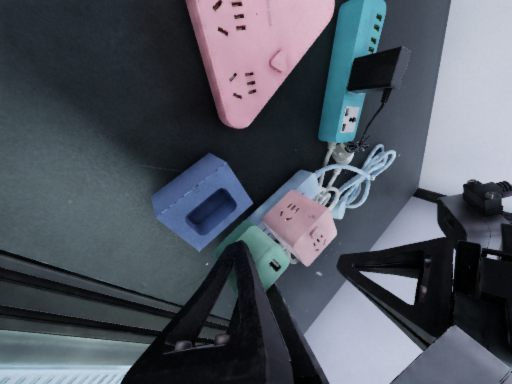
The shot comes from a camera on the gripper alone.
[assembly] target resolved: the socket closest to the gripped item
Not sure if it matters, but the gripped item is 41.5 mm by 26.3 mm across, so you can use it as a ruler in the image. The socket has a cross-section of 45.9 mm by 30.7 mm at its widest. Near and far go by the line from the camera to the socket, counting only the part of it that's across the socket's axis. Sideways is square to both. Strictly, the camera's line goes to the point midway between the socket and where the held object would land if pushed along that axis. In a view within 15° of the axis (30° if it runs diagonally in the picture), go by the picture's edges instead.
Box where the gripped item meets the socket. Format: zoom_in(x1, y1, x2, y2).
zoom_in(150, 150, 300, 300)
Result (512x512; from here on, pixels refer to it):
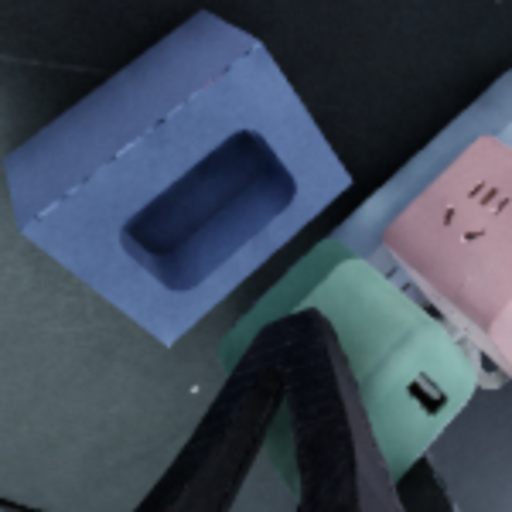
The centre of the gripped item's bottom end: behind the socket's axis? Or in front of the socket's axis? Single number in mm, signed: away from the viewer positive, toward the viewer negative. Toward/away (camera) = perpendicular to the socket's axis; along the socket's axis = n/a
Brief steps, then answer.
Leading end at (276, 287), socket at (214, 212)
Gap along the axis ≈ 14.3 mm
Pushed straight in, it lands at (255, 261)
Its miss has a component of 63.5 px away from the viewer
Scale that way ≈ 2.78 px/mm
Offset = 63.5 / 2.78 = 22.8 mm
Answer: 22.8
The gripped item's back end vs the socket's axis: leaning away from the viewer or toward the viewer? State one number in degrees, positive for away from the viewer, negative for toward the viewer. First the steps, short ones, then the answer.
Leading end at (276, 287)
50 mm back along its center line: (366, 398)
If it were straight, that would be at (376, 413)
The difference has a component of 16.5 px toward the viewer
At about 2.72 px/mm, that's 16.5 / 2.72 = 6.1 mm
Its back end leans asin(6.1 / 50) = 7° that way, so its leading end points away from the viewer
Answer: -7
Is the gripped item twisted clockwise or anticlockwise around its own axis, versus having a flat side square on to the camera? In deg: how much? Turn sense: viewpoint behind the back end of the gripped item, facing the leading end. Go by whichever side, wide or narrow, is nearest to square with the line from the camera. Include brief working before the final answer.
Across its leading end, its midline runs from (257, 306) to (294, 269)
Square to the camera, that would run from (255, 304) to (295, 270)
So it's rolled about 5° anticlockwise
Answer: anticlockwise, 5 deg
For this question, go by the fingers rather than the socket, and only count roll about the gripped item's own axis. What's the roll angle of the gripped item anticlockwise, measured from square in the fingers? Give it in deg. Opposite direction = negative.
1
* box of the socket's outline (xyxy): [107, 119, 304, 300]
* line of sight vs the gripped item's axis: 37 deg
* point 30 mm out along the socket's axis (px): (259, 269)
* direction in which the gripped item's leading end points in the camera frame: [-0.50, -0.26, 0.83]
